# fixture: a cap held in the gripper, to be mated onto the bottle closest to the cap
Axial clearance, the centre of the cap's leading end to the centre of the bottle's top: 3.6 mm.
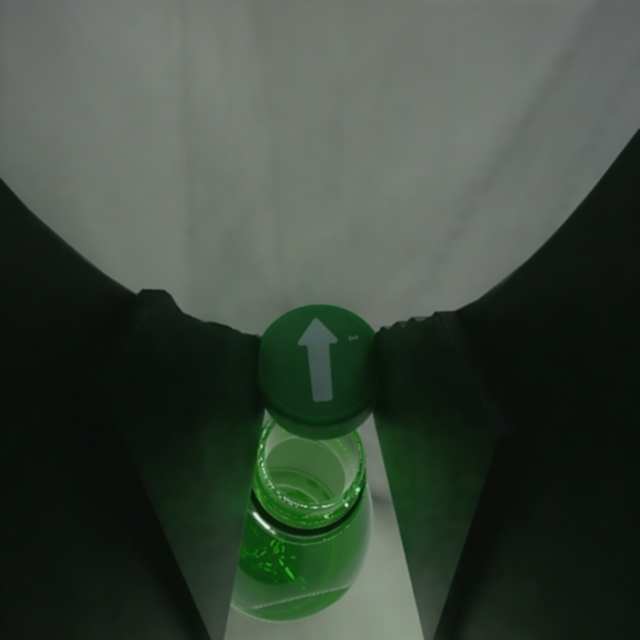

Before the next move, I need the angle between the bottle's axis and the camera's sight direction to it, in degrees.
20.2 degrees

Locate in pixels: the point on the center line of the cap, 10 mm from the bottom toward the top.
(319, 363)

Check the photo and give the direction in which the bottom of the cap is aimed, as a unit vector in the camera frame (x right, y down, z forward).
[0.01, 0.49, 0.87]

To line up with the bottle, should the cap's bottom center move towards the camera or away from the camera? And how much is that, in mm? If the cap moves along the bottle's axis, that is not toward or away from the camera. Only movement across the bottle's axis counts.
Towards, 16.7 mm

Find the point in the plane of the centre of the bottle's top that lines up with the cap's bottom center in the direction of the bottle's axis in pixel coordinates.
(318, 386)

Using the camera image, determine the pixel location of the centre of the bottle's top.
(312, 452)

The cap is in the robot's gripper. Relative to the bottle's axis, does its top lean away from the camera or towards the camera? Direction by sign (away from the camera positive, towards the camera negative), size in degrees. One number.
-9.7

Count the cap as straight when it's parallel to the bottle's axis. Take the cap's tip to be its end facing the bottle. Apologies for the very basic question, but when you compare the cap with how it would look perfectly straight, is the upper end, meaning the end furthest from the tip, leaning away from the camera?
No

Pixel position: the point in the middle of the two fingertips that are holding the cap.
(318, 330)

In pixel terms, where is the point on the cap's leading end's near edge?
(301, 438)

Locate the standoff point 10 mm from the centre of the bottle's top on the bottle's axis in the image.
(318, 436)

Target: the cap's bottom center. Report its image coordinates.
(320, 379)

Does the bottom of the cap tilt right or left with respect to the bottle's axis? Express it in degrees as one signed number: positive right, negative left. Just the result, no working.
6.4

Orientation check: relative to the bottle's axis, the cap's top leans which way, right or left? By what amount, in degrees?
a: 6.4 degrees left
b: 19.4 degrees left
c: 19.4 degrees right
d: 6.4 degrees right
a
